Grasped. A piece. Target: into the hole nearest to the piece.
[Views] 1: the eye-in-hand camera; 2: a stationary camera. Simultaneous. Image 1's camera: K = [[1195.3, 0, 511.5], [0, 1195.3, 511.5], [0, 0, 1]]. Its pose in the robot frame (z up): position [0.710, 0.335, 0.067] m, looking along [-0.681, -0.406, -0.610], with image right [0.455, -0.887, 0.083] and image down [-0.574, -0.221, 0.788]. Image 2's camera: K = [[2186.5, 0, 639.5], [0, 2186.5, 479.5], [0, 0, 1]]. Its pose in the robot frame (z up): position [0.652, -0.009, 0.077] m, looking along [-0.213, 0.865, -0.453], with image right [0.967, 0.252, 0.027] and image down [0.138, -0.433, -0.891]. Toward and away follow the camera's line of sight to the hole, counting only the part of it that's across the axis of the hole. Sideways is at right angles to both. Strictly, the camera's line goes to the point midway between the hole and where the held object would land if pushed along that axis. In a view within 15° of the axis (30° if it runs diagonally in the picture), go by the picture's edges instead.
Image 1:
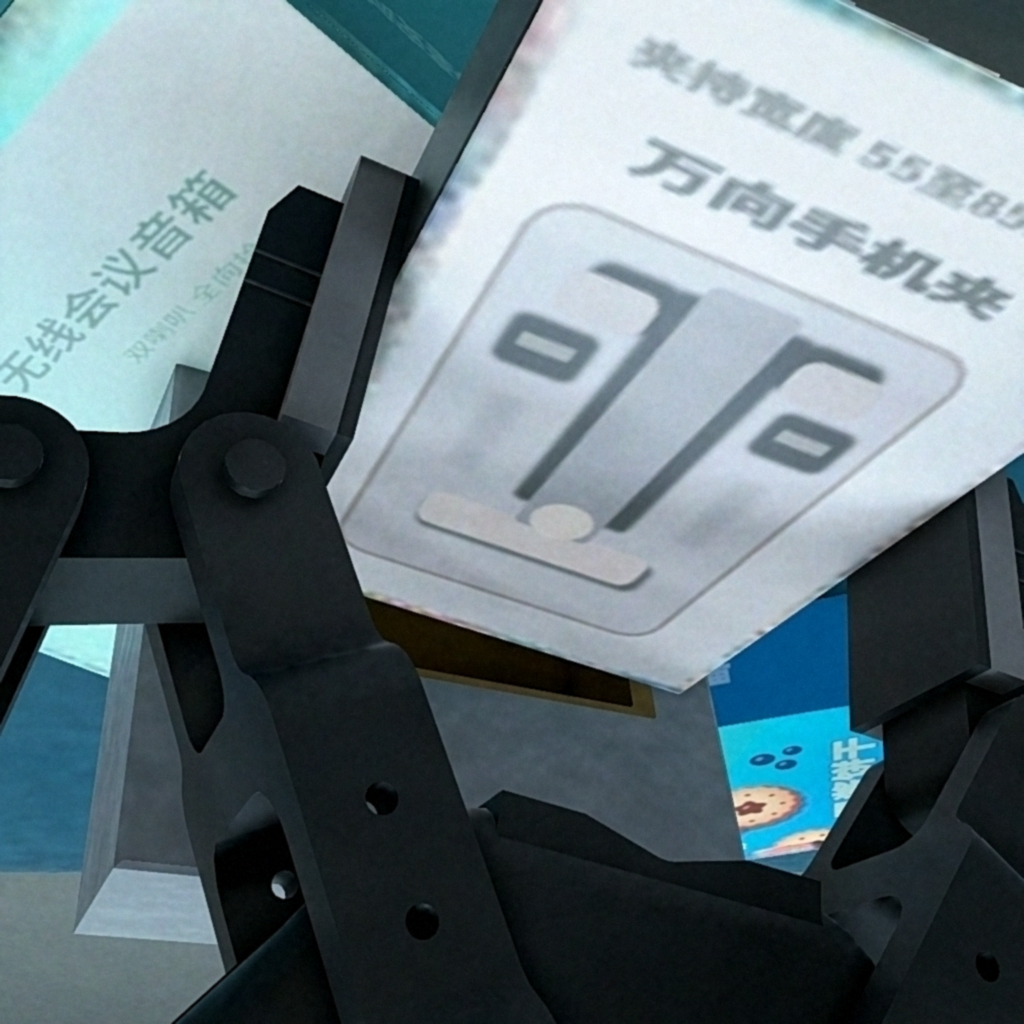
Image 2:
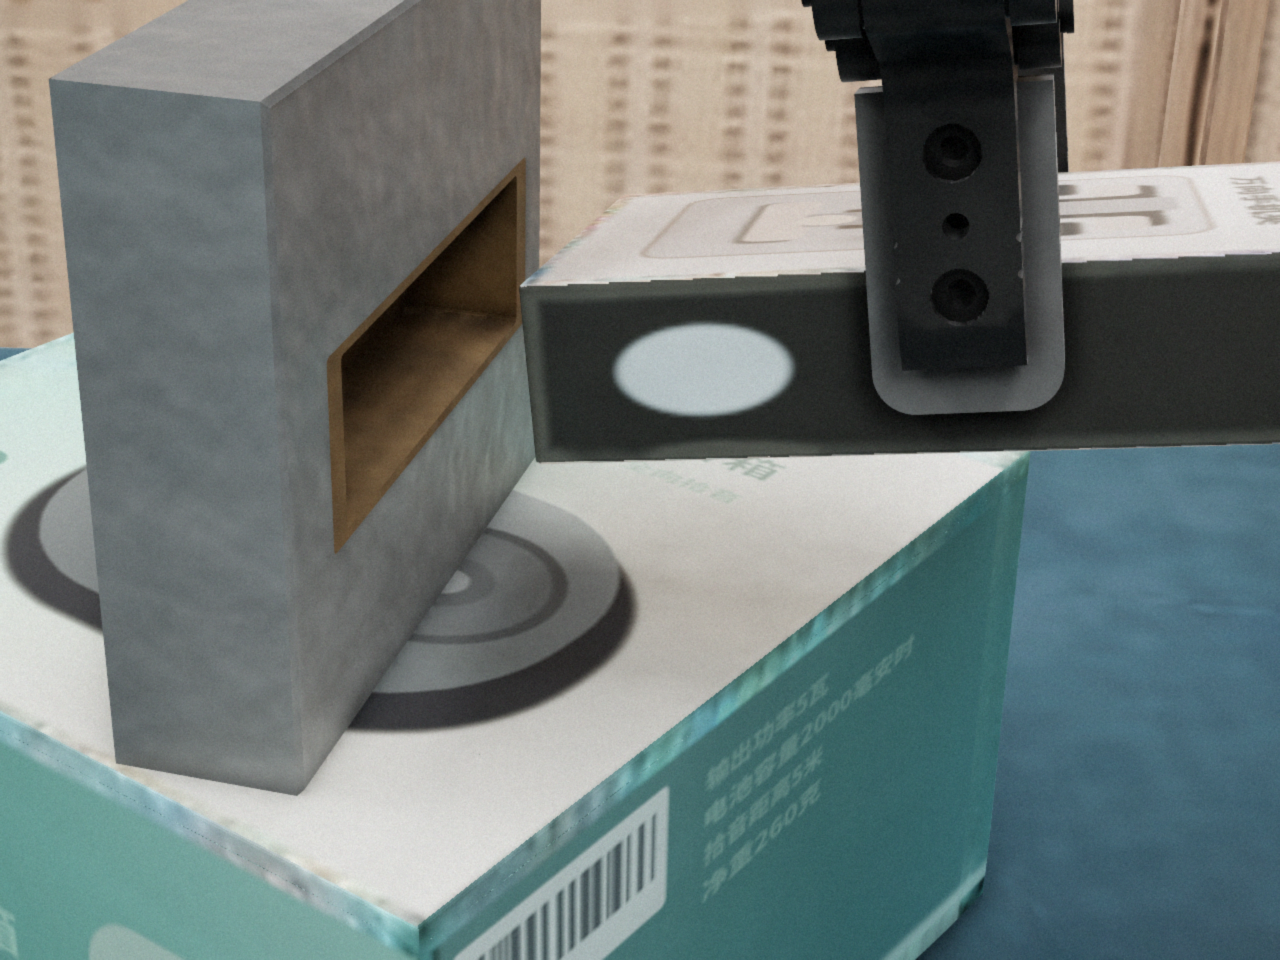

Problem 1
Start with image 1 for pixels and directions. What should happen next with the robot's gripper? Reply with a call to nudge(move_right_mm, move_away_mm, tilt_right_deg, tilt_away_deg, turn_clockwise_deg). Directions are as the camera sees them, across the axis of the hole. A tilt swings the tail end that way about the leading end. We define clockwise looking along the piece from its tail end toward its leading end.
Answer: nudge(-0.5, 5.4, 0, 10, -10)
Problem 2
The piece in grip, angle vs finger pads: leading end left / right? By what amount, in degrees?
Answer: Right, 1°
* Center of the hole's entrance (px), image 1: [444, 611]
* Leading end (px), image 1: [484, 567]
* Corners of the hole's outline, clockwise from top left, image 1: [241, 509], [615, 593], [633, 707], [232, 634]
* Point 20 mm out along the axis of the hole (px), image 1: [496, 546]
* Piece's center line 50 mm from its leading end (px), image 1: [628, 387]
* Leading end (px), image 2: [582, 316]
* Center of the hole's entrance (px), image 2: [439, 337]
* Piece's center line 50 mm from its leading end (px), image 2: [946, 299]
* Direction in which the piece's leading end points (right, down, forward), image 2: [-0.98, 0.03, 0.19]
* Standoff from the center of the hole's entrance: 20.1 mm
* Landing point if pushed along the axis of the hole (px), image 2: [445, 299]
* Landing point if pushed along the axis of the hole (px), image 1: [431, 632]
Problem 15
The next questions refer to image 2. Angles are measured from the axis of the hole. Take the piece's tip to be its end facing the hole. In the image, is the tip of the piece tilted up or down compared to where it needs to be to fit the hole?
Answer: down
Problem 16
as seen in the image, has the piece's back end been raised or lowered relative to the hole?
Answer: it's been raised.
